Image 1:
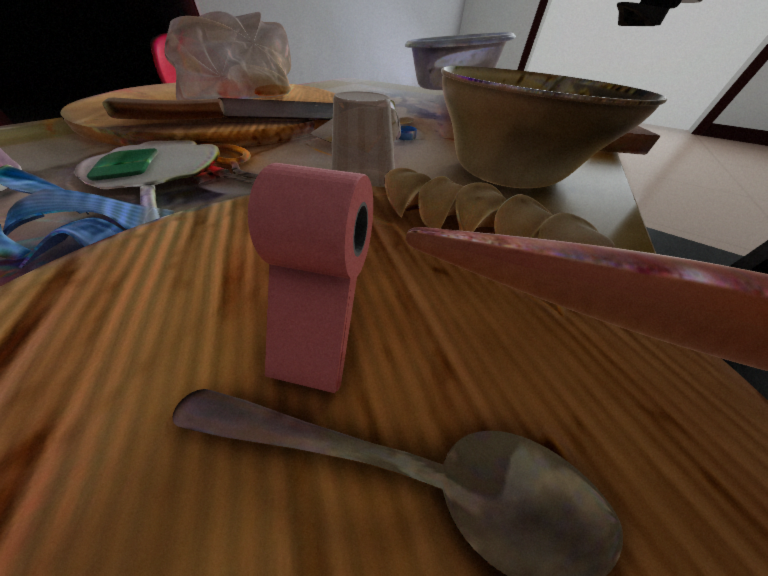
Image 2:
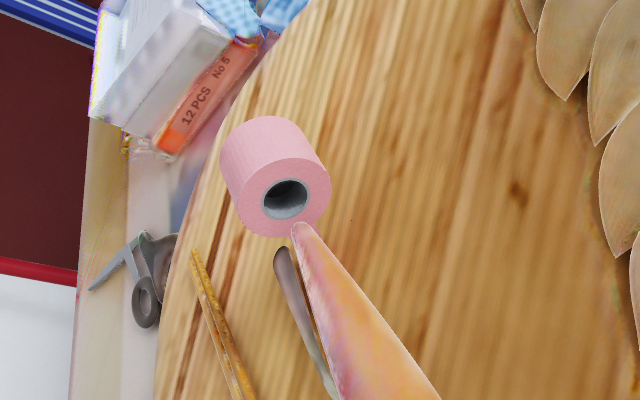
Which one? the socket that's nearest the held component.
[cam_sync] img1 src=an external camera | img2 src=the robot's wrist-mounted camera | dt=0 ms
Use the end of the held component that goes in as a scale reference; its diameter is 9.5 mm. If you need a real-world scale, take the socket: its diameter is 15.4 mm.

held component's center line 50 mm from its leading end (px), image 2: [359, 347]
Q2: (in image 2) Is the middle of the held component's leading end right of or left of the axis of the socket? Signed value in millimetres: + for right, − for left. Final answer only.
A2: -0.3
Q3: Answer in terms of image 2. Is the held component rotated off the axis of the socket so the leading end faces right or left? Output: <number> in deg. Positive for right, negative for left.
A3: 0
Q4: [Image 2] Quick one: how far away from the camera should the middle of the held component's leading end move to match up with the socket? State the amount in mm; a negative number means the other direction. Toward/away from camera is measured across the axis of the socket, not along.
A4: 0.5
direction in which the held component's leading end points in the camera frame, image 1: [-0.96, -0.26, 0.10]
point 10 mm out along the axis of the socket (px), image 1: [390, 234]
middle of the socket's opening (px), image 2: [285, 199]
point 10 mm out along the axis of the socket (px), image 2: [294, 216]
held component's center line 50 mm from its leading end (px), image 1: [567, 274]
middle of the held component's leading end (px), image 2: [297, 225]
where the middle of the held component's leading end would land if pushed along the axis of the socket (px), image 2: [284, 198]
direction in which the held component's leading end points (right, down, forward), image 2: [-0.35, -0.62, 0.70]
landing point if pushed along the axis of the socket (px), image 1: [361, 228]
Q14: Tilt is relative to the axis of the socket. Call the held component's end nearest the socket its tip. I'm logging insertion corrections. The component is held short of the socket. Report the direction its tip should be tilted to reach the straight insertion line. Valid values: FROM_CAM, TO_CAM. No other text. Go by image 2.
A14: FROM_CAM
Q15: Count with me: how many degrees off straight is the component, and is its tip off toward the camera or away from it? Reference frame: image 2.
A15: 5 degrees, toward the camera.
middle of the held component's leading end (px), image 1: [406, 235]
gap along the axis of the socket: 15.1 mm
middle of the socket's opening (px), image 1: [361, 230]
